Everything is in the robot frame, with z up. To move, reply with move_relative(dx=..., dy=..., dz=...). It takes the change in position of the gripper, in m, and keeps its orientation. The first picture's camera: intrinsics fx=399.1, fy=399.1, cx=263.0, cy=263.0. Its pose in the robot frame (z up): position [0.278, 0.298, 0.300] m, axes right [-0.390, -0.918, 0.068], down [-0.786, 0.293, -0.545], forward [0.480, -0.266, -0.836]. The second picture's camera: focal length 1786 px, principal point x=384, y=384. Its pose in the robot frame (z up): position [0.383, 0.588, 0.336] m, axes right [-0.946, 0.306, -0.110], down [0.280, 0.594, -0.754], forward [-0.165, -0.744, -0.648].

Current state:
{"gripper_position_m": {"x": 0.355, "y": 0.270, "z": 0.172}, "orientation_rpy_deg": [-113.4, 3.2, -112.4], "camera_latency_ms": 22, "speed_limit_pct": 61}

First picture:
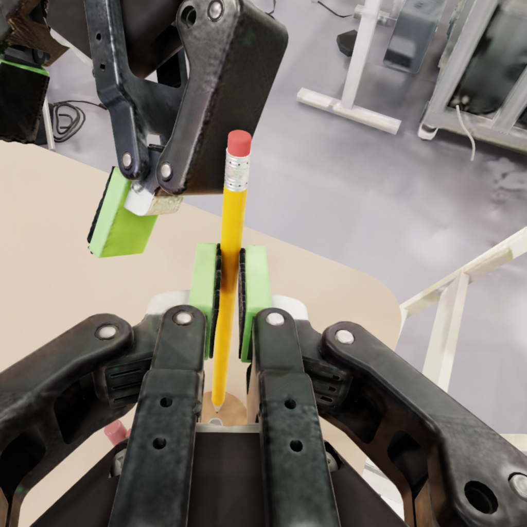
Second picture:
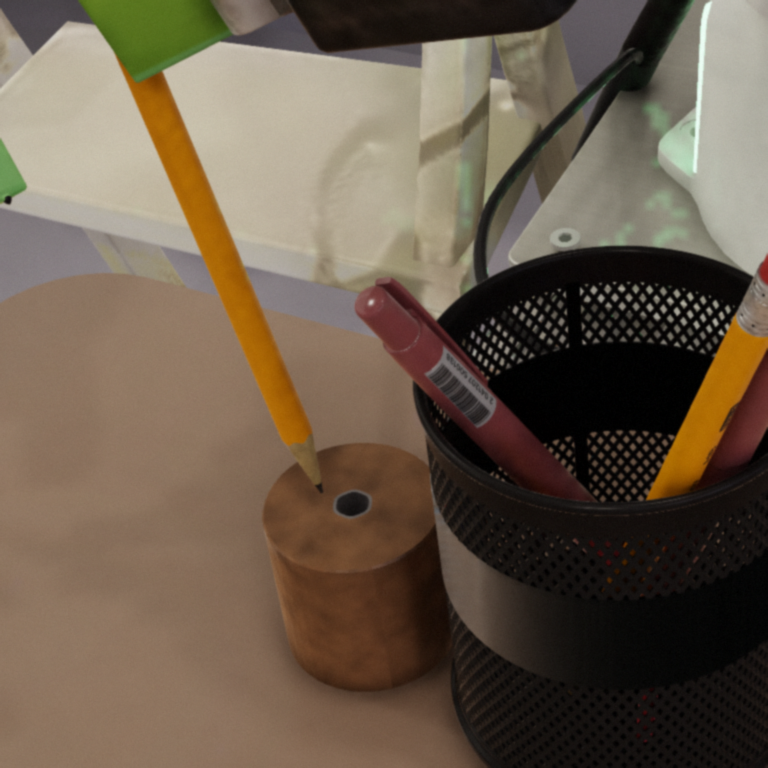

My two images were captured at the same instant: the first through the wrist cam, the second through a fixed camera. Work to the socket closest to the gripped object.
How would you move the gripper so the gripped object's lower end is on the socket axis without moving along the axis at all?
move_relative(dx=-0.006, dy=0.004, dz=0.000)
